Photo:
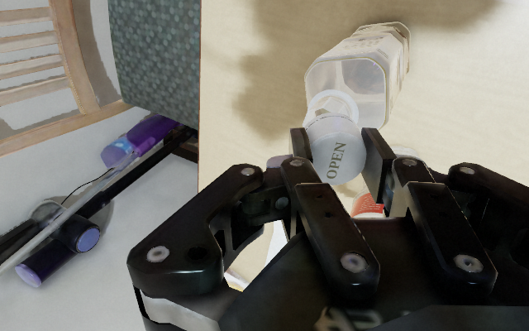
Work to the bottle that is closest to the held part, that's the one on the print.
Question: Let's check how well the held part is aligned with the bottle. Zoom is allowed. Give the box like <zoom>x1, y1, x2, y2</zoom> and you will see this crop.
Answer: <zoom>290, 60, 420, 190</zoom>
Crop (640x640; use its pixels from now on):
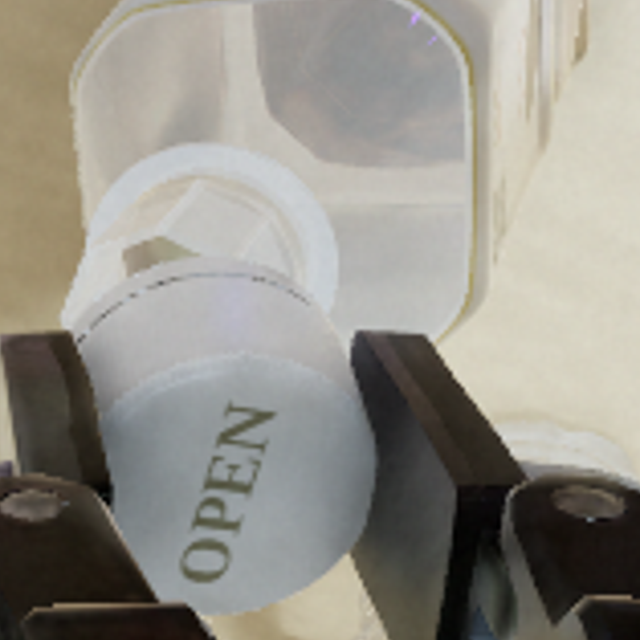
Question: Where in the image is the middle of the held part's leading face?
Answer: (195, 391)
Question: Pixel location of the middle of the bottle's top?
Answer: (162, 327)
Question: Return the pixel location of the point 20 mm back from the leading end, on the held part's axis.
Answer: (225, 488)
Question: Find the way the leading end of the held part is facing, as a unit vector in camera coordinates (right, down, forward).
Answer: [0.02, -0.53, 0.84]
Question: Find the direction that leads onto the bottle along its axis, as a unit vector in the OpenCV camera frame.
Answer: [0.43, -0.47, 0.77]
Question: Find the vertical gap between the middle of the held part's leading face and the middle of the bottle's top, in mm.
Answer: 21 mm
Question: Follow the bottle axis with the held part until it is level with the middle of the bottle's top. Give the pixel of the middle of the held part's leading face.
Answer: (245, 317)
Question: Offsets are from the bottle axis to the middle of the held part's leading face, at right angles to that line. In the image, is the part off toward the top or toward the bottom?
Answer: Top
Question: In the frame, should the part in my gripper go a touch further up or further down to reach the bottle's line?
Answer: down
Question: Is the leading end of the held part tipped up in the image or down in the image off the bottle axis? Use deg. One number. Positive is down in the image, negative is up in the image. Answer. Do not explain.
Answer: -1
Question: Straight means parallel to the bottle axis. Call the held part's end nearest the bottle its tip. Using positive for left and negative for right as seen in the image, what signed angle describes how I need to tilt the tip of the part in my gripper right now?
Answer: -24°
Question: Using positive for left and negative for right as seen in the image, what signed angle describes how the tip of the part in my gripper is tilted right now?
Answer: 24°
